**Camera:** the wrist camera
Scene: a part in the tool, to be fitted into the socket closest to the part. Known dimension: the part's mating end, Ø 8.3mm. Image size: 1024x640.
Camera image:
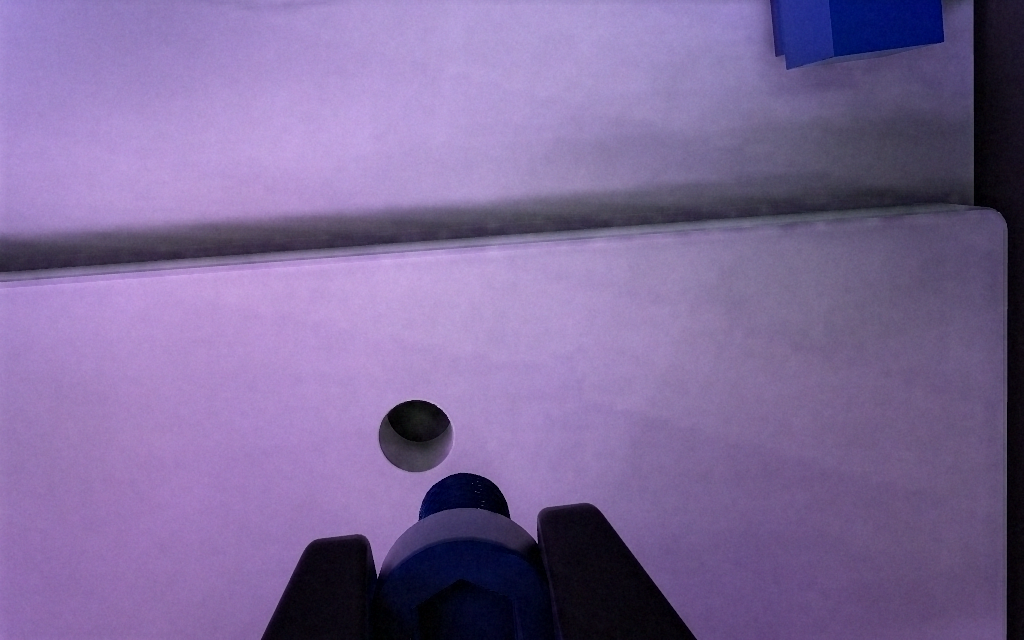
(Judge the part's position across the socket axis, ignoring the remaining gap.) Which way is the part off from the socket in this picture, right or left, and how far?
Right, 6 mm
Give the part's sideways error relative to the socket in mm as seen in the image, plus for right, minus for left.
+6 mm
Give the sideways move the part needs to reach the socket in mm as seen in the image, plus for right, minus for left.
-6 mm
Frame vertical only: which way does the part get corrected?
Toward the bottom
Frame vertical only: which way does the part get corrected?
Toward the bottom
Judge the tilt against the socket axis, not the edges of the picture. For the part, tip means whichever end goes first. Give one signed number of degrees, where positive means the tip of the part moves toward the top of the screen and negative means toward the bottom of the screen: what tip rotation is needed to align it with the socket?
4
